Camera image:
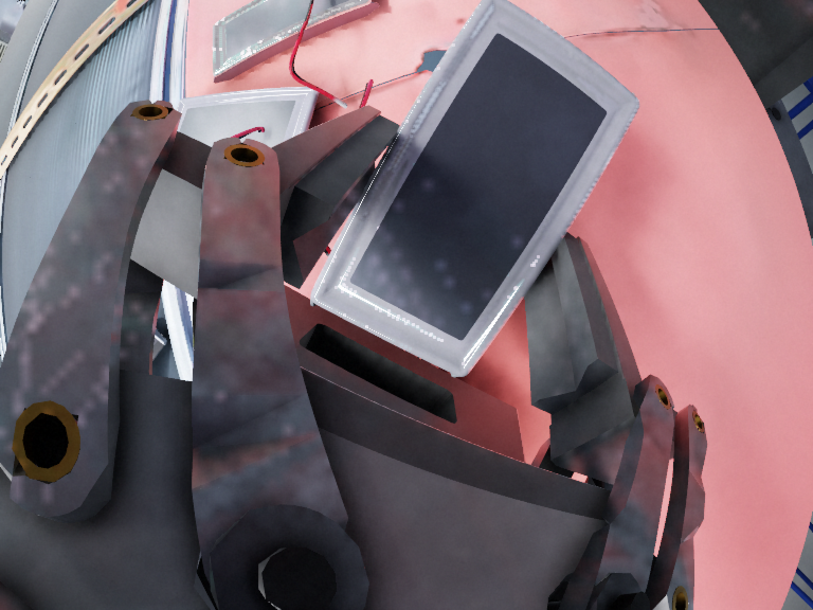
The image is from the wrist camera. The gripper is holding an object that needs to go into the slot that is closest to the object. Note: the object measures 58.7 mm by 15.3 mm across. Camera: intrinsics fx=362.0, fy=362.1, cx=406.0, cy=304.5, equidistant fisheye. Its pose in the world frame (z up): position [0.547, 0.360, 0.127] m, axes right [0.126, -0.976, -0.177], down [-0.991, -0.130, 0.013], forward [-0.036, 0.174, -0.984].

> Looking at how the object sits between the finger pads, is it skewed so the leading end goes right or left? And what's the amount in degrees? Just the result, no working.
0°
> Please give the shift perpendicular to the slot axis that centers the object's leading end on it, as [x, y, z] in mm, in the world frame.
[-4.5, -4.6, 4.4]
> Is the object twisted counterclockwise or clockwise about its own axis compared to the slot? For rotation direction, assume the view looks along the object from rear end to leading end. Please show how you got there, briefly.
Across its leading end, its midline runs from (311, 303) to (453, 376)
Matched to the slot, that would run from (312, 302) to (454, 378)
So it's rolled about 3° counterclockwise
So: counterclockwise
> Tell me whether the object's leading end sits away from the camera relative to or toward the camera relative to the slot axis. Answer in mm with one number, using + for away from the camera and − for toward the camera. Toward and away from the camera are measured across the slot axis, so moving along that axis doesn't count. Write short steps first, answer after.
Leading end at (384, 342), slot at (383, 372)
Gap along the axis ≈ 6.9 mm
Pushed straight in, it lands at (375, 355)
Its miss has a component of 9.5 px away from the camera
Scale that way ≈ 1.75 px/mm
Offset = 9.5 / 1.75 = 5.4 mm
So: 5.4
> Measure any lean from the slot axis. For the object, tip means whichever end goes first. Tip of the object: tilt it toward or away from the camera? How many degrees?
Away, 8°
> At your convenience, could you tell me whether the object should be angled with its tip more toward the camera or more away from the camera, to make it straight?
Away
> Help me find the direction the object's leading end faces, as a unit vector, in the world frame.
[-0.87, 0.43, -0.22]
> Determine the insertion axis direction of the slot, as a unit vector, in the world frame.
[-0.82, 0.46, -0.35]
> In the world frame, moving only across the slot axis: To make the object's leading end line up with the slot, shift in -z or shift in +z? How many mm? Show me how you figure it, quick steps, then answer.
Move right ≈ 5.6 mm, along [-0.45, -0.89, -0.11]
Move away from the camera ≈ -5.4 mm, along [0.36, -0.07, -0.93]
z: 5.6 × -0.11 + -5.4 × -0.93 = 4.4 mm
So: +z, 4.4 mm
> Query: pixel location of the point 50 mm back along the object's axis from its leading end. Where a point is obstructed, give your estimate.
(463, 213)
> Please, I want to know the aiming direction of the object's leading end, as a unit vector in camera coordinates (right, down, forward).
[-0.50, 0.81, 0.33]
